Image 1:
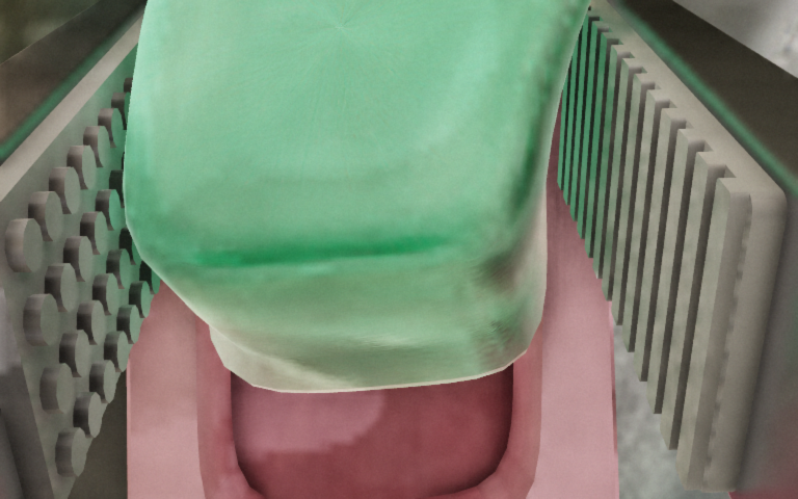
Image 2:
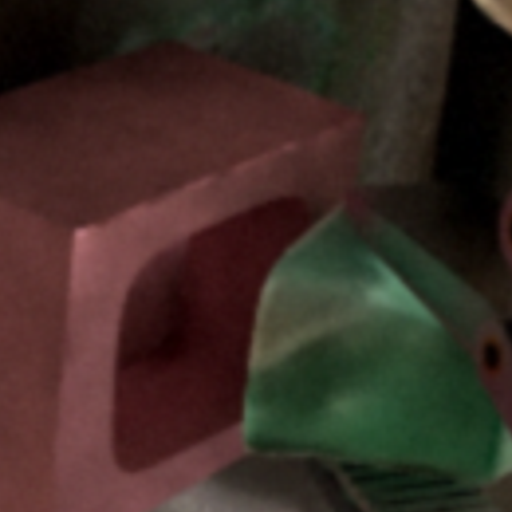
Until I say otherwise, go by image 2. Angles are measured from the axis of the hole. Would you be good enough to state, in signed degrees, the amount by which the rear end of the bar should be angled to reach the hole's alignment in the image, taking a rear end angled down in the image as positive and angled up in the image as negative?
+7°
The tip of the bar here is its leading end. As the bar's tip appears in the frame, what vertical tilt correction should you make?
Tip tilted up
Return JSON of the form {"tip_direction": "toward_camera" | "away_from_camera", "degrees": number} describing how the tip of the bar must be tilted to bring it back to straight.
{"tip_direction": "away_from_camera", "degrees": 11}
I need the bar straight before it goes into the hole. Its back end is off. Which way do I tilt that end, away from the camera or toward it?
Toward the camera.
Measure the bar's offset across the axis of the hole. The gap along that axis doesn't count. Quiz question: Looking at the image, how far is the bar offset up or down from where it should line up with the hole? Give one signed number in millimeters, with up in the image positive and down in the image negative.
+8.6 mm
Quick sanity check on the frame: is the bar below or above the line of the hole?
Above
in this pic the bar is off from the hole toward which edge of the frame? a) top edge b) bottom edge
a
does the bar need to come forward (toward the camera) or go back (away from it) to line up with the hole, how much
forward, 16.0 mm
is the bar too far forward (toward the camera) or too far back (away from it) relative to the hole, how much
too far back, 16.0 mm
